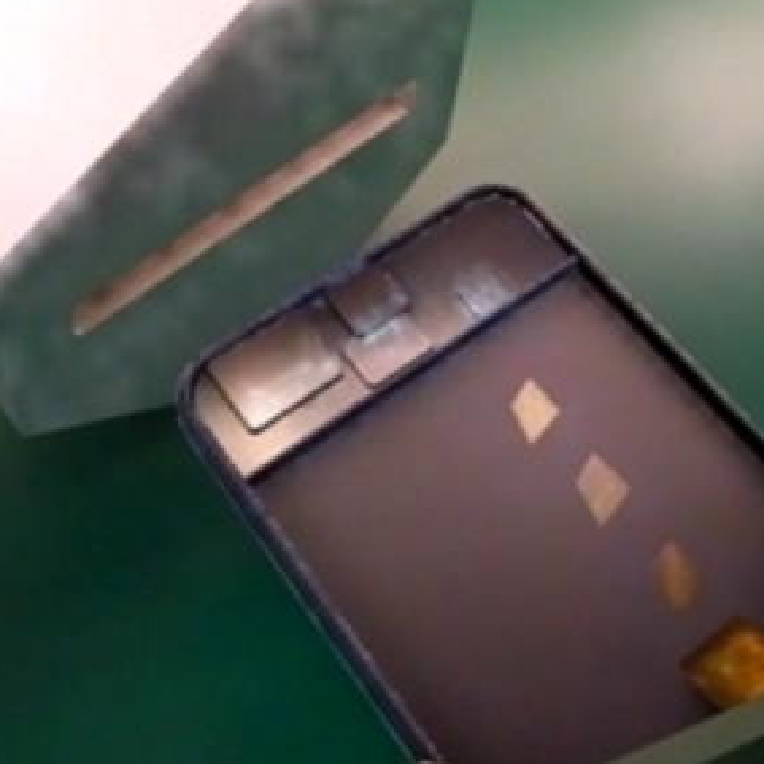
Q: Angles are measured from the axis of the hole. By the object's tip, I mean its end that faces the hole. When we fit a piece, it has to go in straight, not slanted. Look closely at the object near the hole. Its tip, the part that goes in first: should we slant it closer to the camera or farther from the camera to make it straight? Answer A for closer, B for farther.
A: A

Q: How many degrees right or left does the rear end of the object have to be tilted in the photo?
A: 2° right.

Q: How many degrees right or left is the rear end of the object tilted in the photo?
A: 2° left.

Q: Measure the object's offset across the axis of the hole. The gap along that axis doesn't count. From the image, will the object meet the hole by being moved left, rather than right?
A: Yes
